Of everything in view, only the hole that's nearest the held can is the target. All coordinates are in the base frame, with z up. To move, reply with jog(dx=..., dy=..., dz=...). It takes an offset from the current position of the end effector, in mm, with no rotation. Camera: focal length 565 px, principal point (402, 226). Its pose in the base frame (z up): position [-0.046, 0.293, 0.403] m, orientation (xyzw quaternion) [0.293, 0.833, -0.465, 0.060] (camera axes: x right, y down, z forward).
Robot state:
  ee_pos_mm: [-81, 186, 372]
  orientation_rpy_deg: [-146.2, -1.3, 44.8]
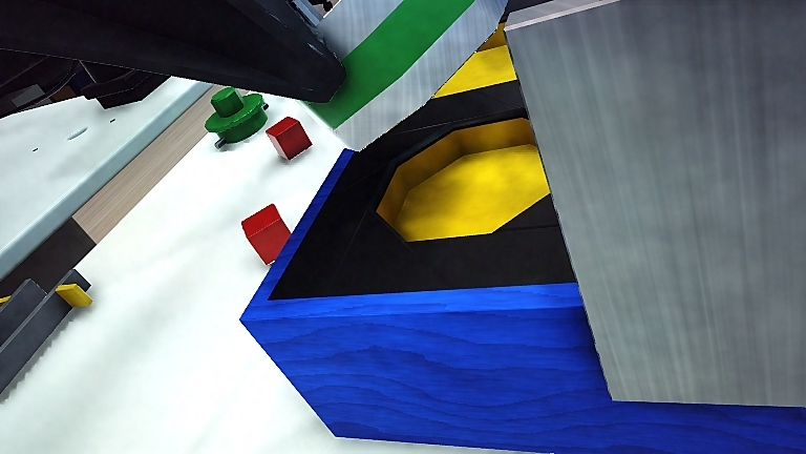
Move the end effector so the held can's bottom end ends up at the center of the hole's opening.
jog(dx=-2, dy=-1, dz=-25)
